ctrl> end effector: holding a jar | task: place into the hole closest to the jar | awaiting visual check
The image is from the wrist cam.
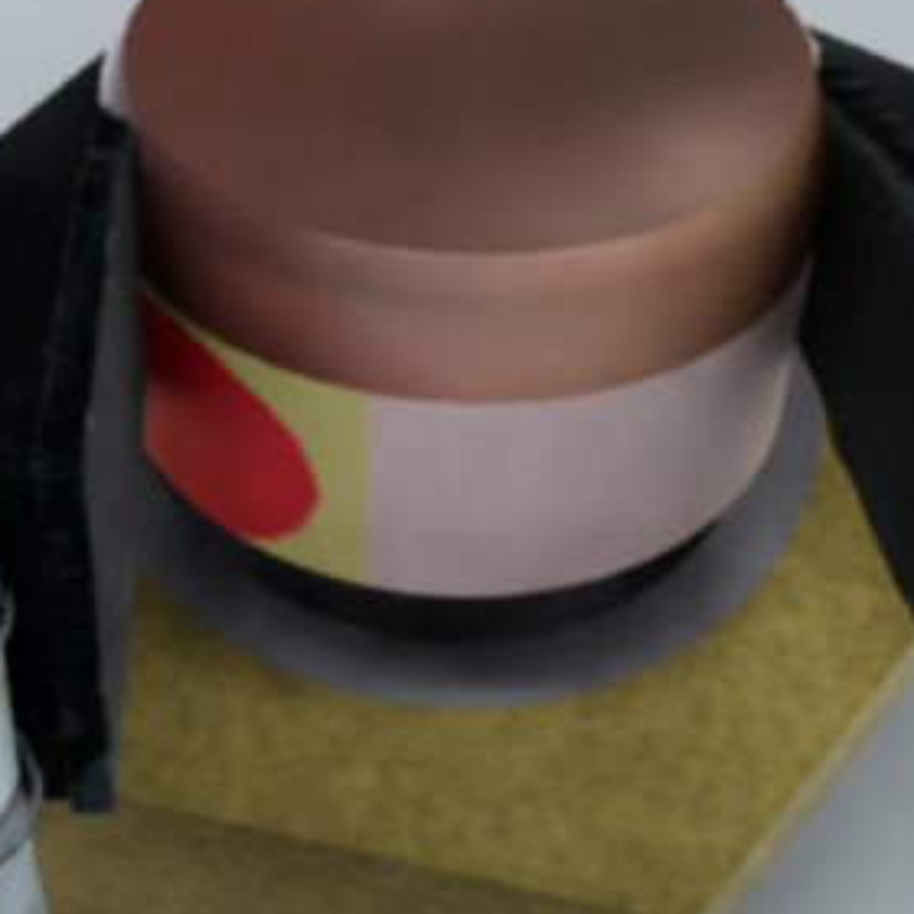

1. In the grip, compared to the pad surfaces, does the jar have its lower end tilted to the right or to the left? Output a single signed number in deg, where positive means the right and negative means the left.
-0.3

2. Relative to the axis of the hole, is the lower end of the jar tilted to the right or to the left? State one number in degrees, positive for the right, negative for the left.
3.2

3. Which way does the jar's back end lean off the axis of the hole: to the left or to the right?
left

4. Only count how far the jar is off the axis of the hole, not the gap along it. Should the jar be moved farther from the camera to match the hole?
Yes

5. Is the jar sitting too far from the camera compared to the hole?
No

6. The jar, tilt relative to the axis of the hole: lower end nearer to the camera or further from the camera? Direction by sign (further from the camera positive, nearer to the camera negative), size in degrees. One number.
-12.5

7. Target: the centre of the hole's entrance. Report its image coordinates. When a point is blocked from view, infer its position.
[439, 358]

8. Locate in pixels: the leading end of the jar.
[444, 362]

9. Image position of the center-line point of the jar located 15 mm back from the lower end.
[453, 193]

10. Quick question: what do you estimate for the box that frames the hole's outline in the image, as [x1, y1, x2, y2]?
[129, 129, 755, 640]

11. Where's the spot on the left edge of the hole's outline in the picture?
[135, 317]

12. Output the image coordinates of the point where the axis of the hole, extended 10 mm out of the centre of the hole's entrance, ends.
[449, 278]

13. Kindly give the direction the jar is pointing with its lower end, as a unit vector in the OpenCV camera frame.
[0.03, 0.78, 0.63]

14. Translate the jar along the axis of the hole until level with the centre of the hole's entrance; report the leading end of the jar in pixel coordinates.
[436, 421]

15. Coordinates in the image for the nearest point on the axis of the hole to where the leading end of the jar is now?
[446, 298]
